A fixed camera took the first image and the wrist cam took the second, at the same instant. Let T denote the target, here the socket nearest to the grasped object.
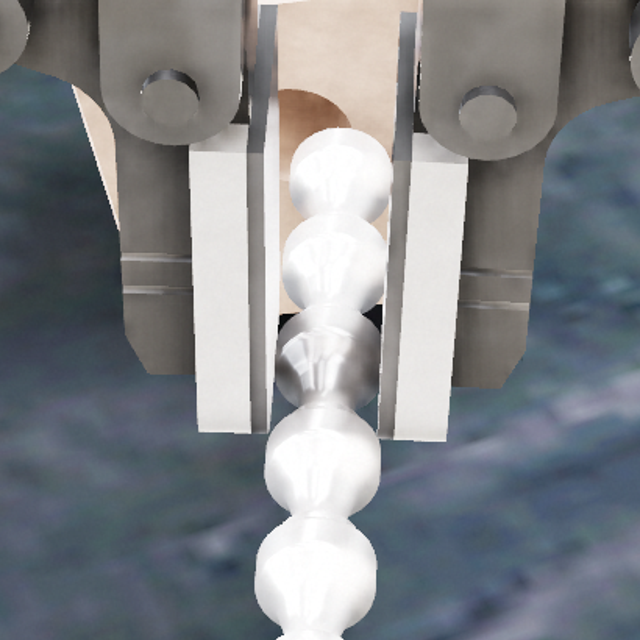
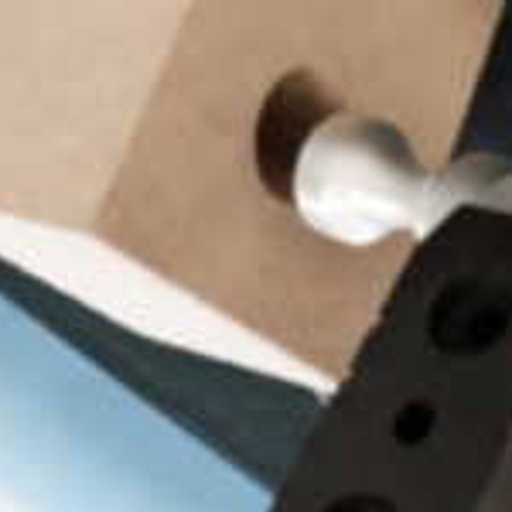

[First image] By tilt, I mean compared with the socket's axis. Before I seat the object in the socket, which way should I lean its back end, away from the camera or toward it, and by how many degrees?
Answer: Away from the camera, by 7 degrees.
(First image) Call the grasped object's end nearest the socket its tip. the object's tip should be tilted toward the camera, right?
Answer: yes
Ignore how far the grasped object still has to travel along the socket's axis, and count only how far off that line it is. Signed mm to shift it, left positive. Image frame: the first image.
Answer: 5.7 mm
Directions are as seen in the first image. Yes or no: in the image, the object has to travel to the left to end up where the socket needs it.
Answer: Yes
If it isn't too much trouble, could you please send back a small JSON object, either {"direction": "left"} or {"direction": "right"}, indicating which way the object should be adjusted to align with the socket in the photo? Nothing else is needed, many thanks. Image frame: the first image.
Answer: {"direction": "left"}
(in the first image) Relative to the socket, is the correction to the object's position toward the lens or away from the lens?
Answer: Away from the lens
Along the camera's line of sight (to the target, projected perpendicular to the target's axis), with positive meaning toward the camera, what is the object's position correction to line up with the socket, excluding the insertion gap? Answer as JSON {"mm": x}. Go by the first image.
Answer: {"mm": -6.9}
